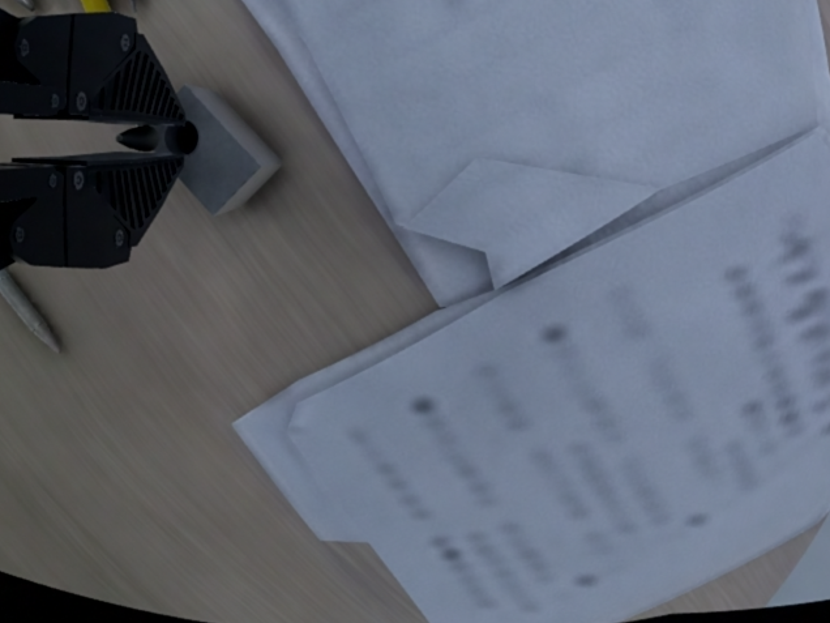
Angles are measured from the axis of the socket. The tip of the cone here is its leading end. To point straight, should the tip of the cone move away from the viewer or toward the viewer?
away
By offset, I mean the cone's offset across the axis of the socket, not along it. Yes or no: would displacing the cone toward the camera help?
Yes
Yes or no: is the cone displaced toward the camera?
No
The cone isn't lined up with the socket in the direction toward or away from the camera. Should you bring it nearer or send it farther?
Nearer
